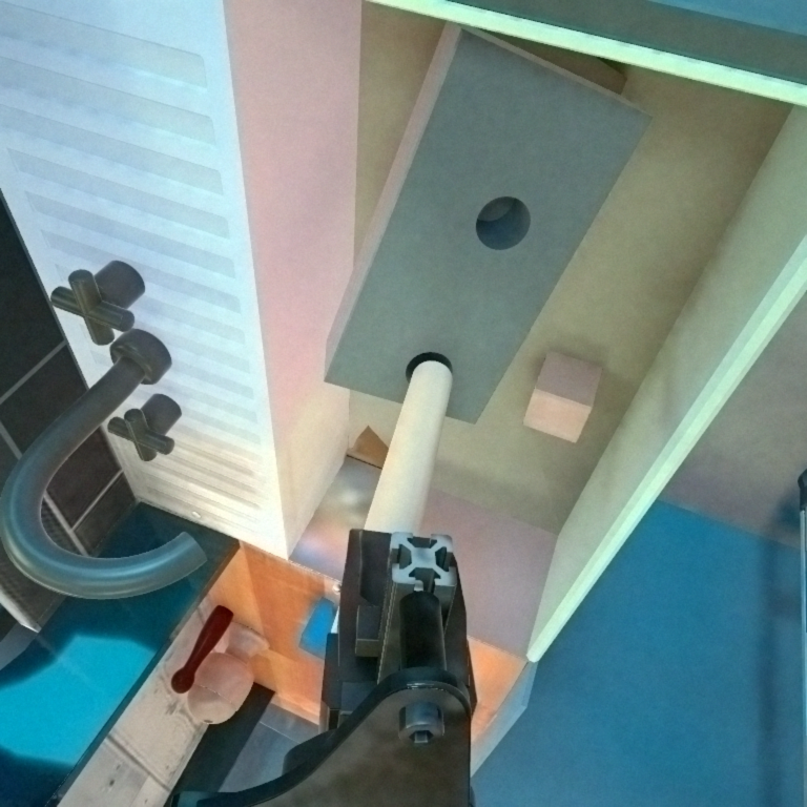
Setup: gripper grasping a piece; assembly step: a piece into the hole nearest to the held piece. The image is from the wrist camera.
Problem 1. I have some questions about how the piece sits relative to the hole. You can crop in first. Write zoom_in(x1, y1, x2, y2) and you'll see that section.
zoom_in(330, 290, 530, 490)
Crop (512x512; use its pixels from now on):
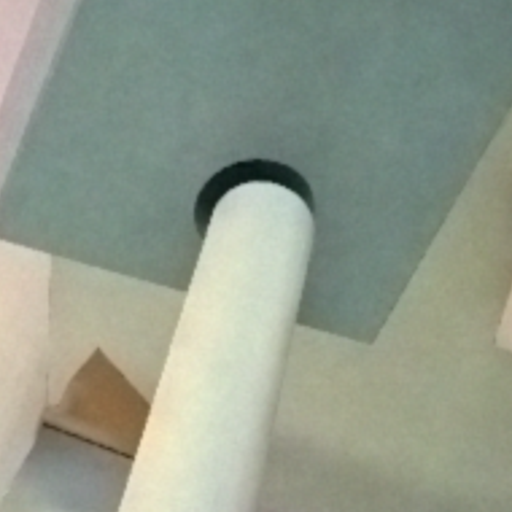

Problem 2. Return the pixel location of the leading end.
(263, 225)

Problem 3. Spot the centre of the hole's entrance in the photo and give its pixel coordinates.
(254, 211)

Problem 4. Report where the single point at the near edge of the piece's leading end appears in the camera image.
(257, 180)

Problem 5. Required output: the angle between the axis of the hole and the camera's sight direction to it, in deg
35°

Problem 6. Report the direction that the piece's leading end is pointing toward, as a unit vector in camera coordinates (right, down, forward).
[0.17, -0.53, 0.83]

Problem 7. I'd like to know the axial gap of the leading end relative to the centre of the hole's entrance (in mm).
7.4 mm

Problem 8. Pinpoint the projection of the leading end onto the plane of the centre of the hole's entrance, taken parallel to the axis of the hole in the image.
(258, 197)

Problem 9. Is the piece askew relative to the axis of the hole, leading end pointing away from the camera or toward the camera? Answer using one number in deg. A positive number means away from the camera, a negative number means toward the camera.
7

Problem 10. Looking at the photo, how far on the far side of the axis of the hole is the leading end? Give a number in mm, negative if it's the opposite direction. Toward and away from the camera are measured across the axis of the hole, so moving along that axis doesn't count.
-2.3

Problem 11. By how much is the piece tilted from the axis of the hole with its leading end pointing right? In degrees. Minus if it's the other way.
12

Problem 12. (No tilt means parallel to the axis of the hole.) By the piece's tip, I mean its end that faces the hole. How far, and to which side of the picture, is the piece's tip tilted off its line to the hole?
12° to the right
